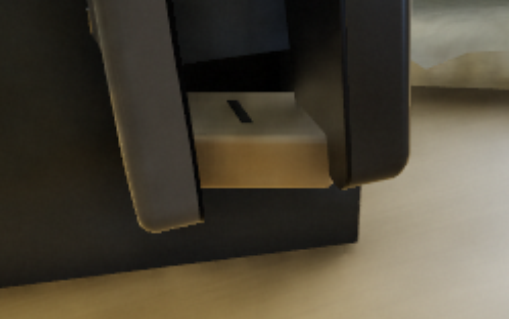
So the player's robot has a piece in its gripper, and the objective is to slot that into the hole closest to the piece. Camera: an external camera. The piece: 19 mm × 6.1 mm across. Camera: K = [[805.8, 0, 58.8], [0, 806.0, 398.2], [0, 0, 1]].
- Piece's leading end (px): (222, 115)
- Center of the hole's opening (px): (218, 92)
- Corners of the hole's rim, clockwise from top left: (134, 71), (301, 46), (300, 113), (140, 135)
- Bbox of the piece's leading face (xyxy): [147, 91, 300, 138]
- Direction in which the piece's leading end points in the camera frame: [0.00, -0.57, 0.82]
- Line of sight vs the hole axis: 15 deg
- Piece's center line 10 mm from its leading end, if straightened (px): (236, 134)
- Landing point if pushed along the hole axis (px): (220, 111)

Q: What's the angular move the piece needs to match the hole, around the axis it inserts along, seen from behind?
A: 8 degrees counterclockwise

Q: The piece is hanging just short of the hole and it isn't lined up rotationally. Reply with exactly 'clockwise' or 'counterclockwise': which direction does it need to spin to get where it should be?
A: counterclockwise

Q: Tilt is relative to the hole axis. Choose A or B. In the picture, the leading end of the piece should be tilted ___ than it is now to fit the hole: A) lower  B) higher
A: A

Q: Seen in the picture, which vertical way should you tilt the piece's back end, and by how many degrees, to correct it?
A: Up, 3°

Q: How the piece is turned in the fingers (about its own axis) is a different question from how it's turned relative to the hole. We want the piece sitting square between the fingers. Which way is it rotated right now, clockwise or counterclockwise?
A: Right now it's rotated clockwise, by 14°.

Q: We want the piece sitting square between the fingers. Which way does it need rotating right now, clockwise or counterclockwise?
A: It needs rotating counterclockwise, by 14°.

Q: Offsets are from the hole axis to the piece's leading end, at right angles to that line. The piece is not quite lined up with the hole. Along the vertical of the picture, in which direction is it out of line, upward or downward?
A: Downward

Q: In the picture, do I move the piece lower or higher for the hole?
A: Move it higher in the picture.
